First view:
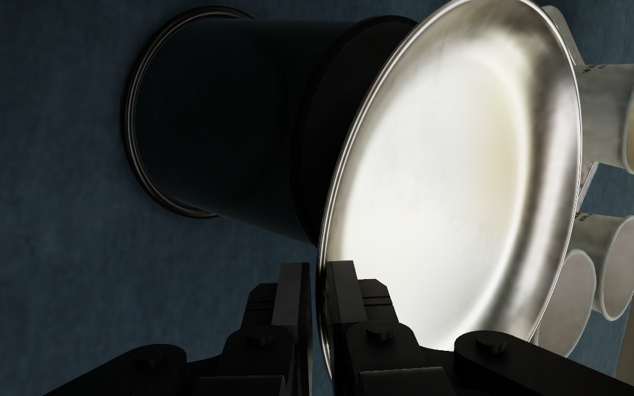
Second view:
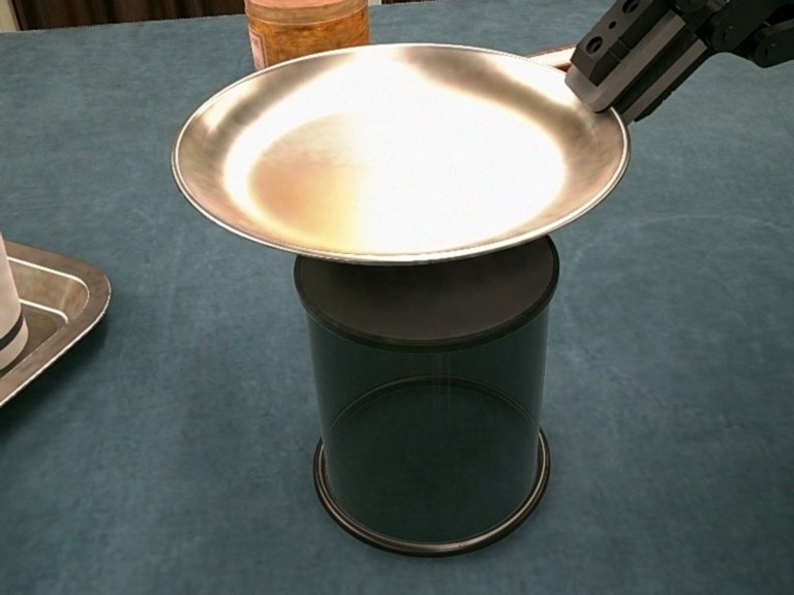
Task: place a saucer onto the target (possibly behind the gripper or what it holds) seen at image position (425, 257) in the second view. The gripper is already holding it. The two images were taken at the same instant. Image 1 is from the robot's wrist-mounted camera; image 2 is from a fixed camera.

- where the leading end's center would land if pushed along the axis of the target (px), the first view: (388, 200)
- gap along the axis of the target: 22 mm
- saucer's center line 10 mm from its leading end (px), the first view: (470, 222)
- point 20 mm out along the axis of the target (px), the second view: (423, 204)
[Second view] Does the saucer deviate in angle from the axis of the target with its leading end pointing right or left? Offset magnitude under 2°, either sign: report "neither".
neither
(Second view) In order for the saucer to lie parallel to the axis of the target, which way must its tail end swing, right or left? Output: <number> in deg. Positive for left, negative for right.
+1
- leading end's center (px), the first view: (443, 215)
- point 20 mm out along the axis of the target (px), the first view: (437, 155)
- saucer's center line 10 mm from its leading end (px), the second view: (399, 139)
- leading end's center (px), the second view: (400, 168)
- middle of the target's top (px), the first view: (387, 145)
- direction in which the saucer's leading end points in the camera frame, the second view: [0.04, 0.79, 0.61]
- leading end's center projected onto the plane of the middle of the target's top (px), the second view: (403, 227)
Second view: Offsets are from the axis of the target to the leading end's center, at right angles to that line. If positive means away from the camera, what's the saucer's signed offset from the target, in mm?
+19 mm
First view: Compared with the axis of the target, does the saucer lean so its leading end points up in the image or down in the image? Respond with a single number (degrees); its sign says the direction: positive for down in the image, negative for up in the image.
0
